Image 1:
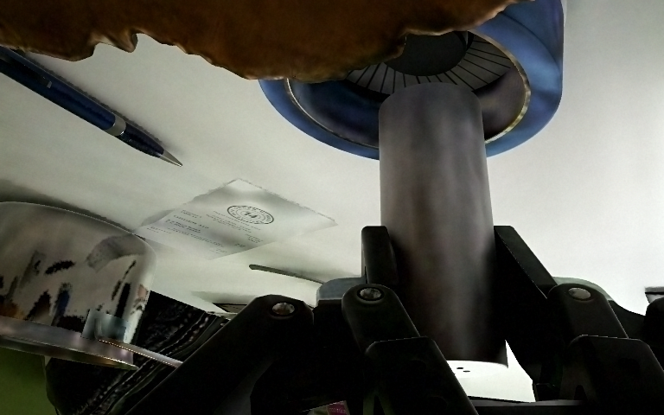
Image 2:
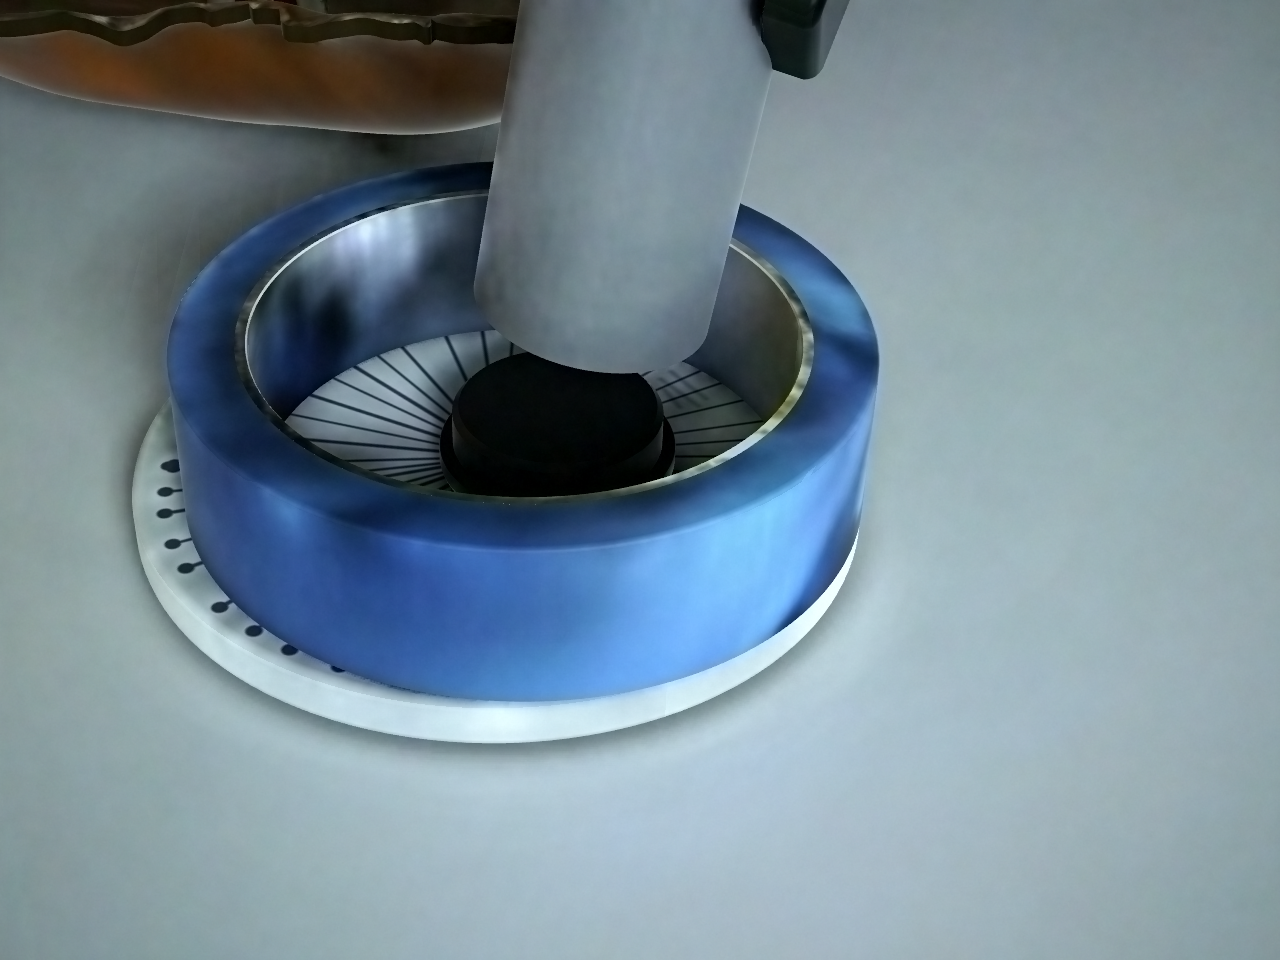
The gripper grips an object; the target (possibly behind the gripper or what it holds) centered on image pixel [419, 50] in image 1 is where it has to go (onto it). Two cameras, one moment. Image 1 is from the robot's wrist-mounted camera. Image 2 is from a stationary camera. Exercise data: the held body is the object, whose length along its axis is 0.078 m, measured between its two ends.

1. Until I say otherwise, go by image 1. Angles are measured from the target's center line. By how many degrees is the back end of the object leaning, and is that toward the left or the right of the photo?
9°, toward the right.
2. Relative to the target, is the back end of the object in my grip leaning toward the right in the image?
Yes
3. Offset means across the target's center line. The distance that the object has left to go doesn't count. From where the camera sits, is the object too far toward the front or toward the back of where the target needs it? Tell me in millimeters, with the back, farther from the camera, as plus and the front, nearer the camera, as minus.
+4 mm
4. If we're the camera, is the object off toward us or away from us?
away from us
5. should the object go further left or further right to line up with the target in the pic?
further left
